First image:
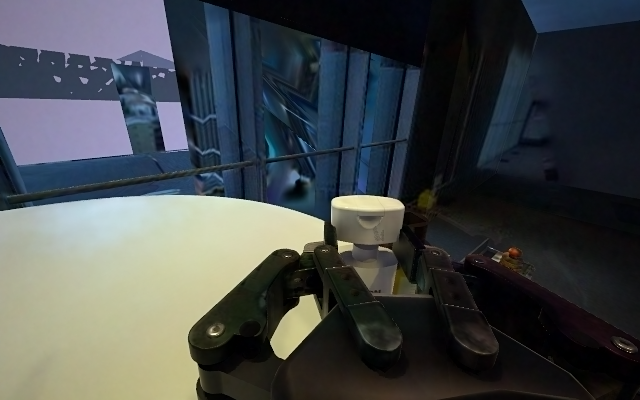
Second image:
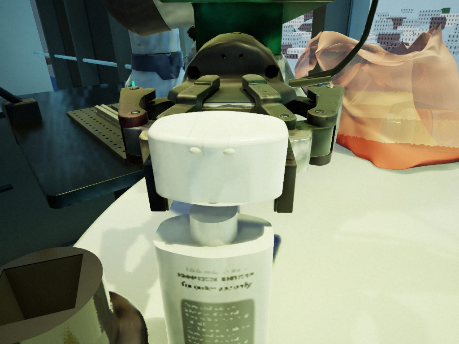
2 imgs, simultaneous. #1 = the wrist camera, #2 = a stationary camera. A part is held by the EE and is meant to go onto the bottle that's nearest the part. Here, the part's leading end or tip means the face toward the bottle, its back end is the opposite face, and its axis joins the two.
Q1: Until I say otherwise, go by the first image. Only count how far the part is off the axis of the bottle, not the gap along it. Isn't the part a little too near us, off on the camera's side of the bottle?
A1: Yes
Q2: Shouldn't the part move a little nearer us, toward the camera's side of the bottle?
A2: No
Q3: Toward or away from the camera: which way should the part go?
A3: Away from the camera
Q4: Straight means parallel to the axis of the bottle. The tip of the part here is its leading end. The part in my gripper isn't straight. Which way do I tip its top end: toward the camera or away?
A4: Toward the camera.
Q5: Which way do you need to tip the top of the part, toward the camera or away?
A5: toward
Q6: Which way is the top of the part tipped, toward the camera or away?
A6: away
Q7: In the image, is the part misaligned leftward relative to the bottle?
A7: Yes
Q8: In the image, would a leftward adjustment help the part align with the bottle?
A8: No
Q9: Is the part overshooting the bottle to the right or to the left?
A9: left
